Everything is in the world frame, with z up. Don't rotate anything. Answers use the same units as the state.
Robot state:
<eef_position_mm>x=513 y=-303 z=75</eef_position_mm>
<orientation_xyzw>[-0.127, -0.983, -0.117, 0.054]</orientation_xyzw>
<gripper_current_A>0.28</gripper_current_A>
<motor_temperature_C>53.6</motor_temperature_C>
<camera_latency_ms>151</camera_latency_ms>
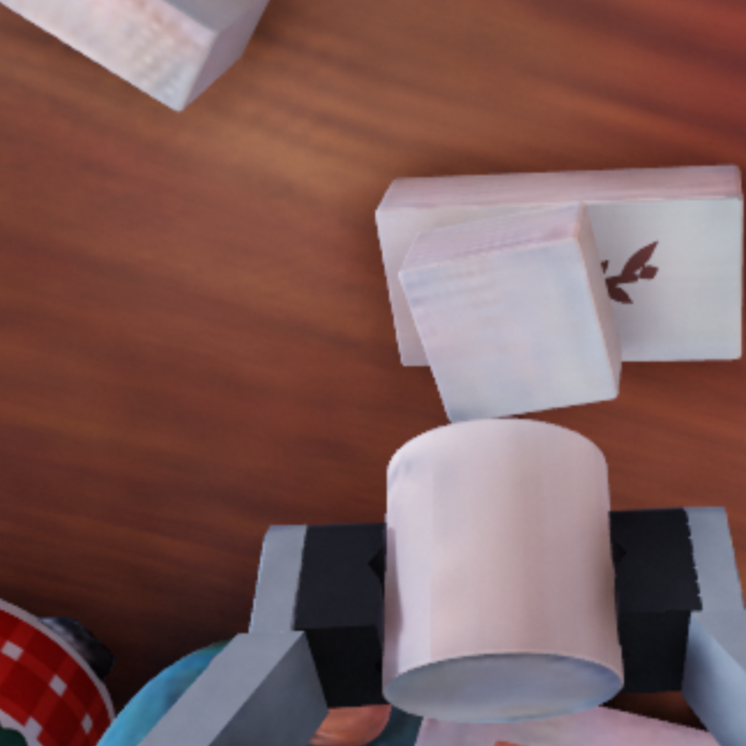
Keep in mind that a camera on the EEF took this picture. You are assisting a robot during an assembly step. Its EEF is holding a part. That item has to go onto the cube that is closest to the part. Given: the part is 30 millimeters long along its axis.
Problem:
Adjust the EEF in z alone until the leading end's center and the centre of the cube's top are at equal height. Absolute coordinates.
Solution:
x=513 y=-303 z=37
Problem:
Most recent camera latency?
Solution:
151 ms
